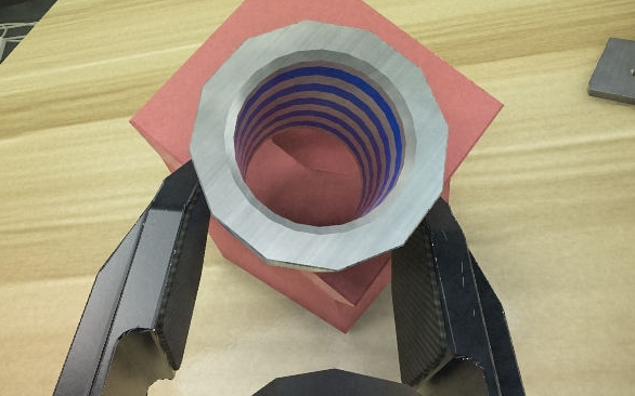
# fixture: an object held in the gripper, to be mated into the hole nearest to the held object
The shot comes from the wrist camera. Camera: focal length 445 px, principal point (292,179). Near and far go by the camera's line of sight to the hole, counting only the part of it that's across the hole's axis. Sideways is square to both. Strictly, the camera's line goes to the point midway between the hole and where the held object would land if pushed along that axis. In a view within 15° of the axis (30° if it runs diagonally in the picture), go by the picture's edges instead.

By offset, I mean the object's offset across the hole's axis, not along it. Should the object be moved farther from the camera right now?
Yes
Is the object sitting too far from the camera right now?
No
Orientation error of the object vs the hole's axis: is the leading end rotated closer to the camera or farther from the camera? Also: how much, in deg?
farther, 0.5°
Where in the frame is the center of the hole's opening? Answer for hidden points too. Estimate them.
(336,98)
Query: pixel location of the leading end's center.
(303,184)
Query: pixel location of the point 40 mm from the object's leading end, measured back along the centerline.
(319,144)
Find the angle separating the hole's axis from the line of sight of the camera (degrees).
24.1°
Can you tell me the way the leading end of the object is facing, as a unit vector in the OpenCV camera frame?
[-0.05, 0.20, 0.98]
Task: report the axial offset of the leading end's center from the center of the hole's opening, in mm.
11.1 mm
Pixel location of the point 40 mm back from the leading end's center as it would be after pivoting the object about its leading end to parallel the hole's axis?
(319,142)
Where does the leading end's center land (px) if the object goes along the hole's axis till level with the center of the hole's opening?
(300,192)
